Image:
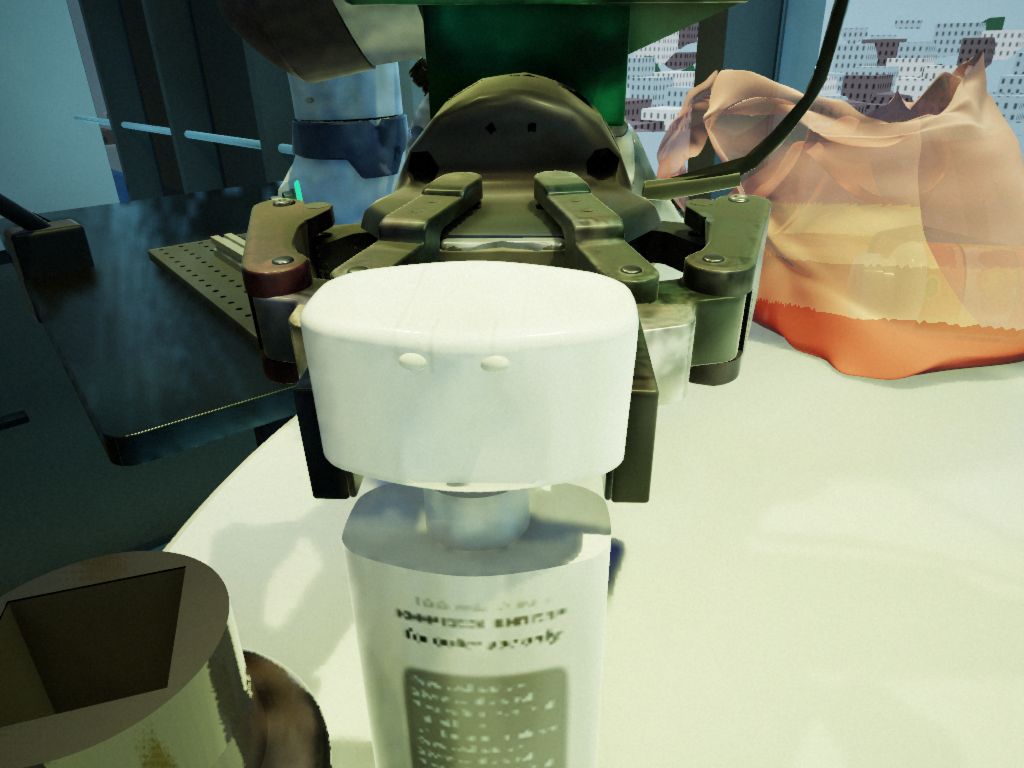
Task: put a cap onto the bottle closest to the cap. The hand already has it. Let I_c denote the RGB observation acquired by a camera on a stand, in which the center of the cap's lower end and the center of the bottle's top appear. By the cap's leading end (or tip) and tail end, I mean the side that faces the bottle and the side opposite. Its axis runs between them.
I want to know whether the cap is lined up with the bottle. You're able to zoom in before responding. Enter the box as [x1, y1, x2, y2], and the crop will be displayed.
[310, 210, 730, 630]
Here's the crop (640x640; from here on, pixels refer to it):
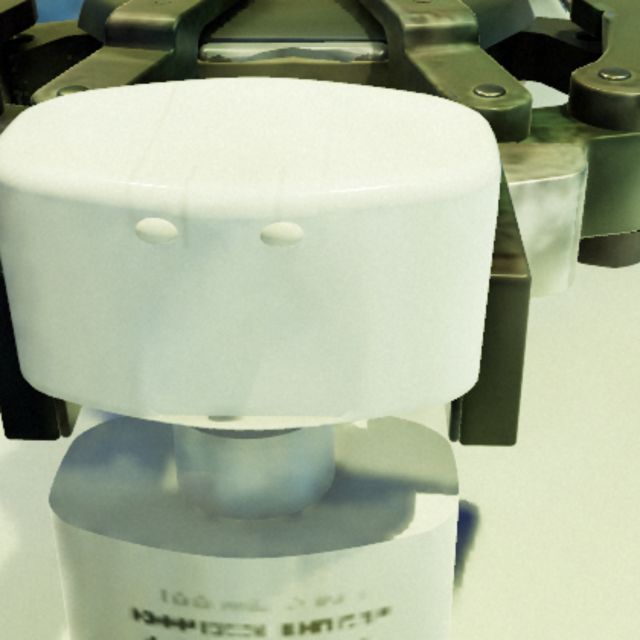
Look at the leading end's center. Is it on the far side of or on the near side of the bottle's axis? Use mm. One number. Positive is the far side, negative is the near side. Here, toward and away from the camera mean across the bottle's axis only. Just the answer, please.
-4.4
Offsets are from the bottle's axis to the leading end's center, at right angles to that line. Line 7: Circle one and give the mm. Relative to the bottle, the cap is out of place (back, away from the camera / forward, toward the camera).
Forward, toward the camera, 4.4 mm
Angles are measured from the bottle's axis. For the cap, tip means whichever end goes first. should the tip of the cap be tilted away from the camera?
no
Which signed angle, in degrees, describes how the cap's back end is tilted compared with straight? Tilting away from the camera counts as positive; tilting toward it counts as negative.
-3°
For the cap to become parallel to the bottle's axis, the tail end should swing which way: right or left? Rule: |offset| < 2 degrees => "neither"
neither
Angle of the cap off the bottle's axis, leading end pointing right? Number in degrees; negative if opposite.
0
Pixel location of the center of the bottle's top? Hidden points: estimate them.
(252, 392)
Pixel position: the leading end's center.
(252, 340)
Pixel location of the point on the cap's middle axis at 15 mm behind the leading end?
(247, 209)
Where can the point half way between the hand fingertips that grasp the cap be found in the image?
(253, 374)
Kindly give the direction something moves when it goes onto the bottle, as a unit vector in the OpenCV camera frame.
[0.01, 0.90, 0.43]
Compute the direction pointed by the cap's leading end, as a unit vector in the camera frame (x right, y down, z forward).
[0.01, 0.88, 0.48]
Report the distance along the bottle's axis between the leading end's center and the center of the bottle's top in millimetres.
9.1 mm
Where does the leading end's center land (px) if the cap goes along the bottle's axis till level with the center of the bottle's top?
(255, 414)
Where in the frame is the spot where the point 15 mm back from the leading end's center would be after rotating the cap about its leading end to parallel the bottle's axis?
(246, 205)
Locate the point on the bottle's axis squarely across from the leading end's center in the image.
(249, 320)
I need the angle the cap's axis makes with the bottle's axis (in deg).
3
